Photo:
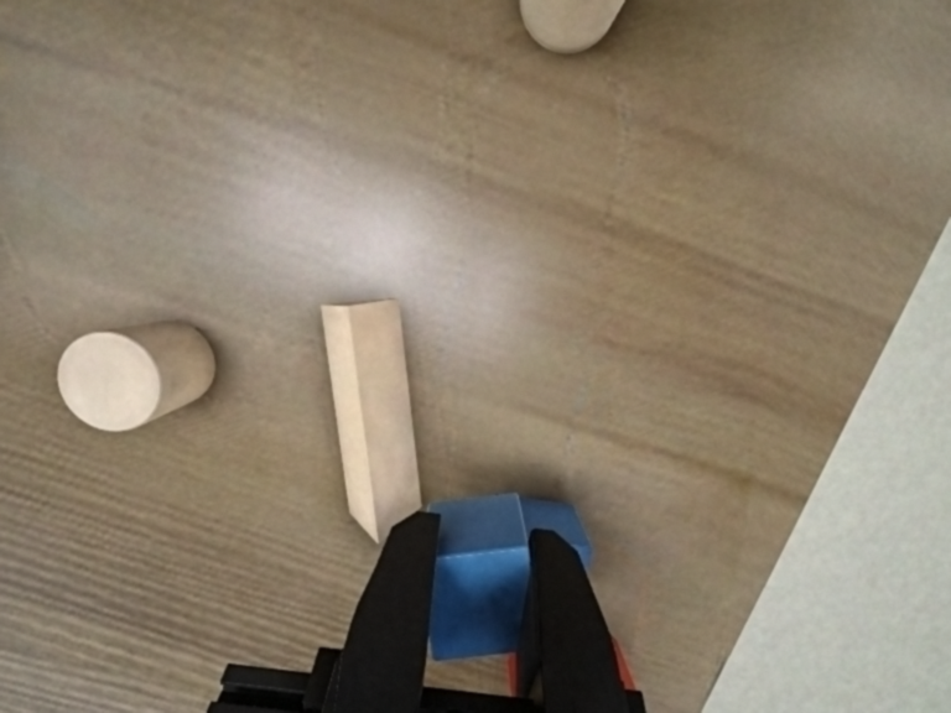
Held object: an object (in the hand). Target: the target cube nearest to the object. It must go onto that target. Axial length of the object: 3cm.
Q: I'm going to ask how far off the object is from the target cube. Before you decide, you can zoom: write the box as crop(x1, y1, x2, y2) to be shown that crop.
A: crop(230, 283, 660, 713)
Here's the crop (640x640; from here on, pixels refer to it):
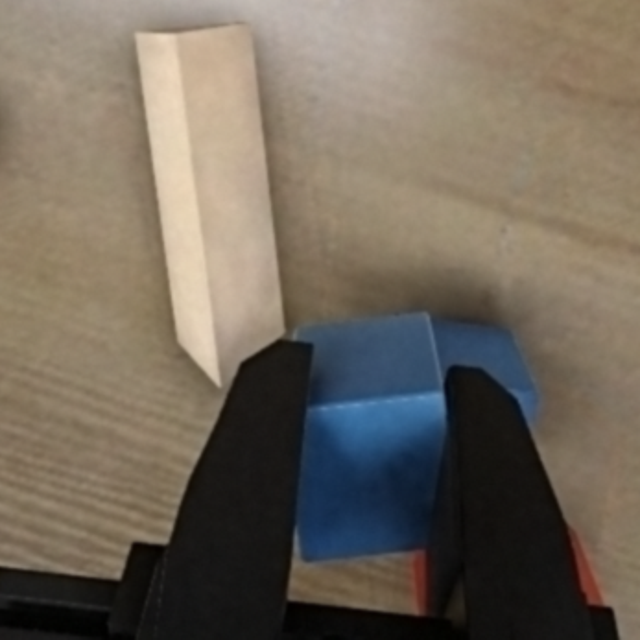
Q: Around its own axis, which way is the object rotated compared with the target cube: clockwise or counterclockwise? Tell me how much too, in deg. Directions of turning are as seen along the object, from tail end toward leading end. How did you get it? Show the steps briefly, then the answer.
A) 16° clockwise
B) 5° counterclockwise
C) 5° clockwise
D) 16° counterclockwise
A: Across its leading end, its midline runs from [303, 390] to [435, 375]
Matched to the target cube, that would run from [303, 373] to [435, 392]
So it's rolled about 16° counterclockwise
=> D
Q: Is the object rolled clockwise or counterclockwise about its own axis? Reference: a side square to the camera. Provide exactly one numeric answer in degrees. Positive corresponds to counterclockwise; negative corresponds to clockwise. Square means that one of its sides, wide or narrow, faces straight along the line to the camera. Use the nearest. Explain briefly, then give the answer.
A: Across its leading end, its midline runs from [303, 390] to [435, 375]
Square to the camera, that would run from [303, 384] to [436, 381]
So it's rolled about 6° counterclockwise
=> 6
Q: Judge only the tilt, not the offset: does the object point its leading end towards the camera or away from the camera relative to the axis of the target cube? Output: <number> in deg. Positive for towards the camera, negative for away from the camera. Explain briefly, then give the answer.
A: Leading end at [369, 383]
20 mm back along its center line: [370, 443]
If it were straight, that would be at [371, 444]
The difference has a component of 0.7 px towards the camera
At about 5.14 px/mm, that's 0.7 / 5.14 = 0.1 mm
Its tail end leans asin(0.1 / 20) = 0° that way
=> 0
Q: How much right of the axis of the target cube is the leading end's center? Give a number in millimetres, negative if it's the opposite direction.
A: -16.3
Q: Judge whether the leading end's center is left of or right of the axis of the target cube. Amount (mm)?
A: left, 16.3 mm
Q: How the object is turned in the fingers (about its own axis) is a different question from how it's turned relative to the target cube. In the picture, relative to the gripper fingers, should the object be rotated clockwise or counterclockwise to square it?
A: It should be rotated clockwise.
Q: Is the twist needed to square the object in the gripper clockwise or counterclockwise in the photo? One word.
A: clockwise
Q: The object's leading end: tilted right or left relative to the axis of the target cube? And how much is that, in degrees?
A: 0°
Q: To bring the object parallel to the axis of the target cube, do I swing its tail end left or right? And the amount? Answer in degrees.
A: 0°
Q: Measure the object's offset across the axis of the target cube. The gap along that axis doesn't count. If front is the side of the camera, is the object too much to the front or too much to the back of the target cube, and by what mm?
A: Too much to the front, 18.0 mm.
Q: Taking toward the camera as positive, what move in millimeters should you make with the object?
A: -18.0 mm
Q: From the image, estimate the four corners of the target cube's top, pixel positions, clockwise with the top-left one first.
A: [401, 374], [540, 393], [513, 521], [378, 504]
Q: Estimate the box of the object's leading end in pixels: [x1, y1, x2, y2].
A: [294, 310, 443, 453]
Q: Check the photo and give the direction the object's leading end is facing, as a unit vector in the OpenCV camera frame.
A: [0.00, -0.17, 0.99]
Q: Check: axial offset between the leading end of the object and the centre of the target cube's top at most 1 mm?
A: yes
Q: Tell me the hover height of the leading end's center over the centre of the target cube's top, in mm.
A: 0.8 mm
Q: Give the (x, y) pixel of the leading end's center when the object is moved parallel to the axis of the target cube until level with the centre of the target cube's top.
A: [369, 380]
